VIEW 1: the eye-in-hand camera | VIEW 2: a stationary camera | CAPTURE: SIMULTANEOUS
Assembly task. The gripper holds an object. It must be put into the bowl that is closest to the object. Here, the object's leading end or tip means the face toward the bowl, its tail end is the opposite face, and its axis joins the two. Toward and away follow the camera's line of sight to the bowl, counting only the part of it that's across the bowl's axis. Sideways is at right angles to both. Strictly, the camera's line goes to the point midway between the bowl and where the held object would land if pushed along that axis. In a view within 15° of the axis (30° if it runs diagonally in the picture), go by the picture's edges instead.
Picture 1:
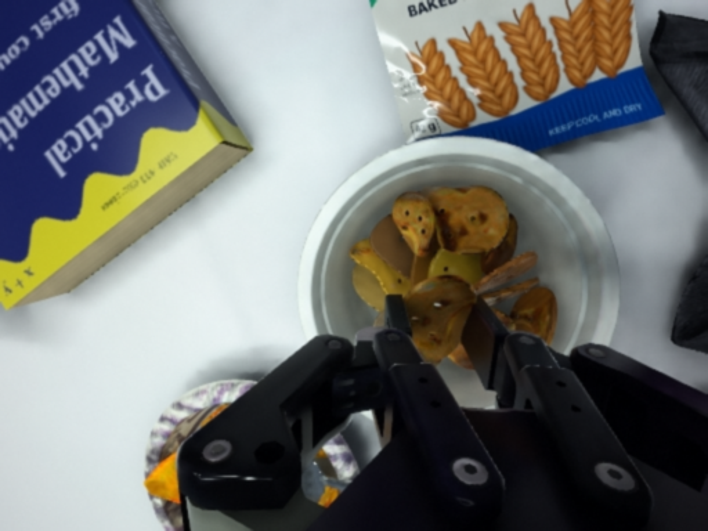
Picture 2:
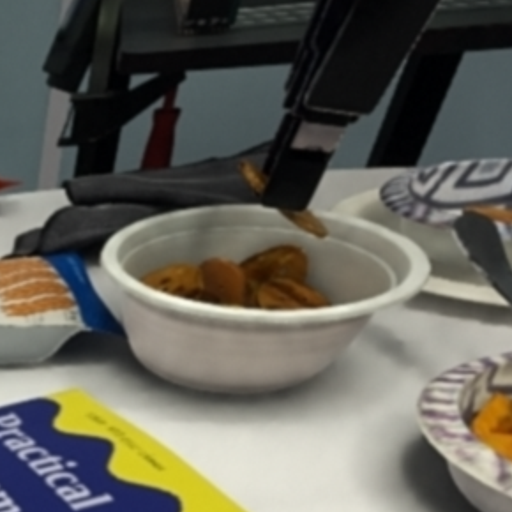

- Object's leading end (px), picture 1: (430, 318)
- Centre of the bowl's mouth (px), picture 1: (448, 300)
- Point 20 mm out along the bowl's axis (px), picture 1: (452, 310)
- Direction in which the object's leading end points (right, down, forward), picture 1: [0.13, -0.68, 0.72]
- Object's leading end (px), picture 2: (279, 204)
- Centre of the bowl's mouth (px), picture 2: (255, 254)
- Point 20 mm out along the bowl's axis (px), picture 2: (268, 215)
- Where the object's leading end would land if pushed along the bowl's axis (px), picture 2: (260, 261)
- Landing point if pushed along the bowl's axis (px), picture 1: (428, 302)
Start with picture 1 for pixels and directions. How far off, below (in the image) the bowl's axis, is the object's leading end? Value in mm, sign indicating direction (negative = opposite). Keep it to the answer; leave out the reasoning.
1.5
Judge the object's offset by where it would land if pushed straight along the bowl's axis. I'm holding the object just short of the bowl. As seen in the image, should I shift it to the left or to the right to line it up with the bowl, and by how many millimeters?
To the right, 10.0 mm
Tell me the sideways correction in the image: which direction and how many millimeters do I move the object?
Right, 10.0 mm
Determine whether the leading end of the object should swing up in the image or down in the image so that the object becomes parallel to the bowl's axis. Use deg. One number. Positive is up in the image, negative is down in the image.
-34
